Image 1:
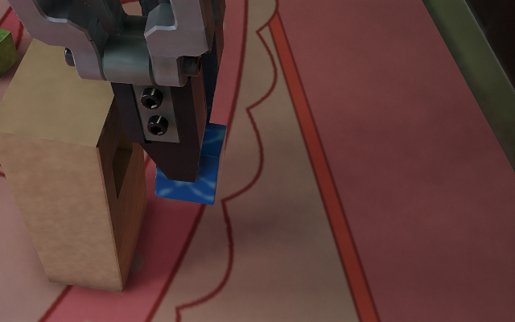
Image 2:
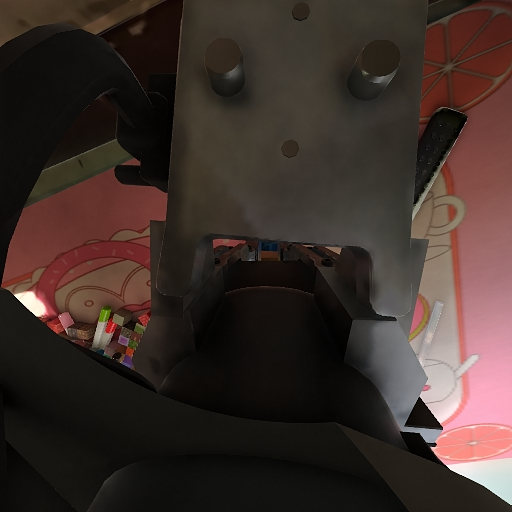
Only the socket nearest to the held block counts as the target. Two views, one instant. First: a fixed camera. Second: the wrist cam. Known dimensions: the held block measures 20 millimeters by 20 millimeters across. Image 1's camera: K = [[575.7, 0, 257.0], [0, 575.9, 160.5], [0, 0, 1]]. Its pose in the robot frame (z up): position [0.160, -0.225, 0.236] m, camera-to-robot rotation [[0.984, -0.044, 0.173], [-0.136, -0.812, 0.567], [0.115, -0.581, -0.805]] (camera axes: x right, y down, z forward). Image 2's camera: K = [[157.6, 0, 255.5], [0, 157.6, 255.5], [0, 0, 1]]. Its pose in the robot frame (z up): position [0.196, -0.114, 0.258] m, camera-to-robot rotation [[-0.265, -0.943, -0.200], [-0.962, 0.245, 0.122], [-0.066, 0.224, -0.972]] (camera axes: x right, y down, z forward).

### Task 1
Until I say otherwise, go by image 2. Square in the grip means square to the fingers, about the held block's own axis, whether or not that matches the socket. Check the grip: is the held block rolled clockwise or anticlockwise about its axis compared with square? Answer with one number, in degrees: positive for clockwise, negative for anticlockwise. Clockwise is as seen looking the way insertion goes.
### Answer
17.1
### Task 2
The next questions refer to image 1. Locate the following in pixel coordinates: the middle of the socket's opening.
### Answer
(123, 156)
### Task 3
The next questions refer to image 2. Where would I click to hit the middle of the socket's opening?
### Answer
(270, 259)
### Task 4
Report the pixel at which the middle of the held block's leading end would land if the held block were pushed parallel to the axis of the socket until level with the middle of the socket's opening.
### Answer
(270, 260)
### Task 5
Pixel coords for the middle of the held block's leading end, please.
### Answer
(270, 249)
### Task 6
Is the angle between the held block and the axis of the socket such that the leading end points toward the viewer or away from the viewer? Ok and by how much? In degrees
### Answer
Away, 1.0 degrees
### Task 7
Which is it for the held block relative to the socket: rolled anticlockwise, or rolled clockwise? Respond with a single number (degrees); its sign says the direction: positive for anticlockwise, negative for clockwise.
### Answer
-18.0
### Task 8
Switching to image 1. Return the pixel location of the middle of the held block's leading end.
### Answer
(162, 155)
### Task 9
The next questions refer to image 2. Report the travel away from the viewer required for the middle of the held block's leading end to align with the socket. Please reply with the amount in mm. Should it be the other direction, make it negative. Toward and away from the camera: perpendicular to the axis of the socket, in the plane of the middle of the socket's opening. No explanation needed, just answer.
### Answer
4.4
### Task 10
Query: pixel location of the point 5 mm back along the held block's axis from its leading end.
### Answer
(270, 245)
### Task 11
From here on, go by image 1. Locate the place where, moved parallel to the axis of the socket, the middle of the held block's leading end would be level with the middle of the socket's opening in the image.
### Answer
(121, 149)
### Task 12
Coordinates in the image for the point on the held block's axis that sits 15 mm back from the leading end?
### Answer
(206, 162)
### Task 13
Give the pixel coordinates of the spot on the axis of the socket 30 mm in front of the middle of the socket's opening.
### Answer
(209, 169)
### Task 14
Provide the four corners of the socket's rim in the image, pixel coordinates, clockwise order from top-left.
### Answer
(129, 110), (132, 150), (117, 200), (111, 162)
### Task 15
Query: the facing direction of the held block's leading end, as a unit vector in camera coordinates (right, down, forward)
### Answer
[-0.99, -0.15, -0.01]
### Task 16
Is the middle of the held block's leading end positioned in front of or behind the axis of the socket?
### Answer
In front
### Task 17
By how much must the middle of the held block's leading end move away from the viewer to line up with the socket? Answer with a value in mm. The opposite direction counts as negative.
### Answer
3.8
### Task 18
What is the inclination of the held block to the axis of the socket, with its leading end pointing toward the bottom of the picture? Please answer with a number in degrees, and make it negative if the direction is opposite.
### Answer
0.3
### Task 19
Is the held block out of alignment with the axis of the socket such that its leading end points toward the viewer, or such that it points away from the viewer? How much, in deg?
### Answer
Away, 1.0 degrees
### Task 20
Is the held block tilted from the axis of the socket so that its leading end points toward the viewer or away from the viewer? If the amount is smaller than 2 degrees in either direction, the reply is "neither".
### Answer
neither
